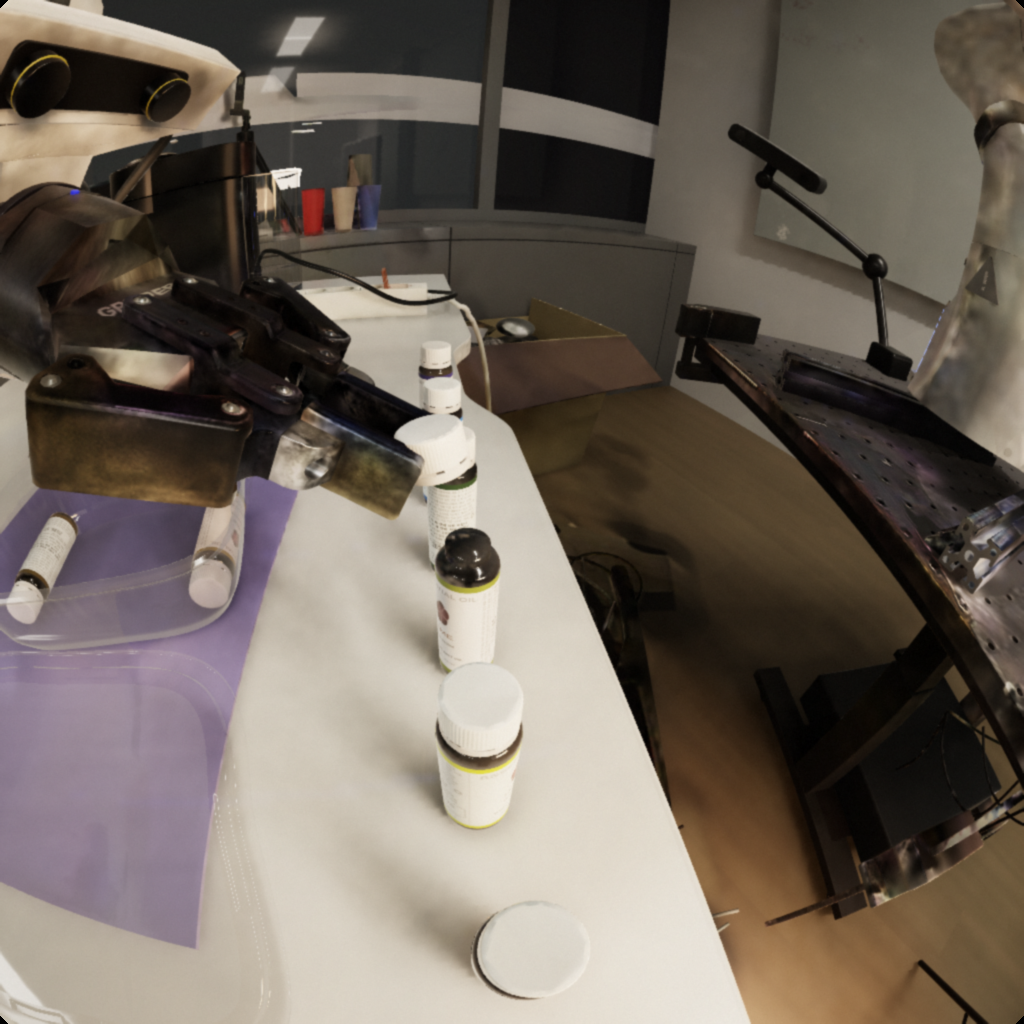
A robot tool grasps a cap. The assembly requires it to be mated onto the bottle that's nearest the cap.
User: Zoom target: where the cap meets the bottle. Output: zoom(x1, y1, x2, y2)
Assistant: zoom(330, 420, 520, 610)
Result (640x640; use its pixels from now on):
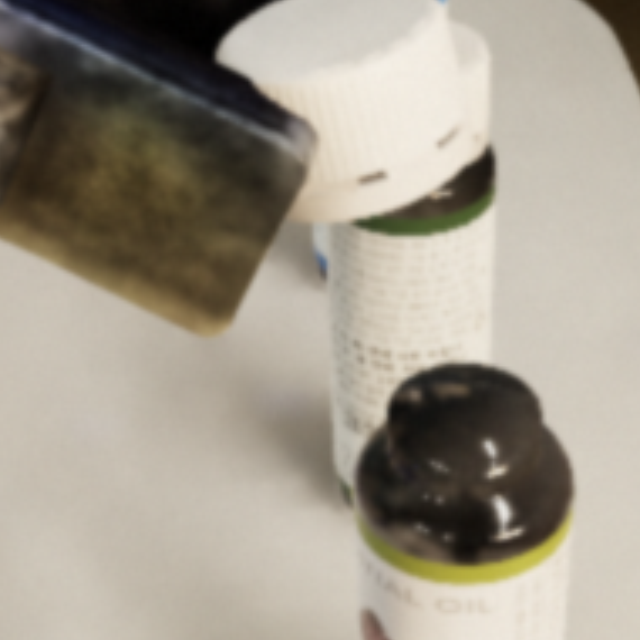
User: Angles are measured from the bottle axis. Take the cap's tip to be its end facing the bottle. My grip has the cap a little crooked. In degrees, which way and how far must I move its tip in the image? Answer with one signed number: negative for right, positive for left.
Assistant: 12.2°
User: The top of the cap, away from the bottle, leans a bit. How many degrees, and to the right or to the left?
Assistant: 12.2° to the left
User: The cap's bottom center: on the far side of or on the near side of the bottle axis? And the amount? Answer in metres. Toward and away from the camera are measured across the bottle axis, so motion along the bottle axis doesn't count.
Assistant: 0.0008 m to the near side
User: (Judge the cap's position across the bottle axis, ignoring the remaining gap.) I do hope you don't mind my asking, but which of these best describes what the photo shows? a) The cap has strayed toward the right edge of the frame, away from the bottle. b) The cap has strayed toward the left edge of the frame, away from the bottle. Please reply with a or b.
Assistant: b
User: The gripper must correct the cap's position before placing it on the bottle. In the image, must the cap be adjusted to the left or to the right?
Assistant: To the right
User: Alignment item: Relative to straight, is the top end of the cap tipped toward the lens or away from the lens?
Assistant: The top end is tipped 3.1° away from the lens.
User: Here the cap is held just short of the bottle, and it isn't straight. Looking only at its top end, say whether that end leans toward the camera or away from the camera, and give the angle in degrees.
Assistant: Away from the camera, 3.1°
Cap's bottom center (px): [360, 161]
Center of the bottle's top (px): [464, 411]
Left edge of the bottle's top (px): [386, 411]
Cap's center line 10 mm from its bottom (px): [335, 64]
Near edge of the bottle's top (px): [466, 464]
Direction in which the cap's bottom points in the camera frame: [0.15, 0.81, 0.56]
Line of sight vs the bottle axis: 49.7°
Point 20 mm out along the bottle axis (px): [468, 251]
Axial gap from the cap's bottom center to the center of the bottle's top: 0.0306 m
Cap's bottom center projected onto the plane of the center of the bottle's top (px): [366, 416]
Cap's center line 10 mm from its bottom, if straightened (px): [359, 65]
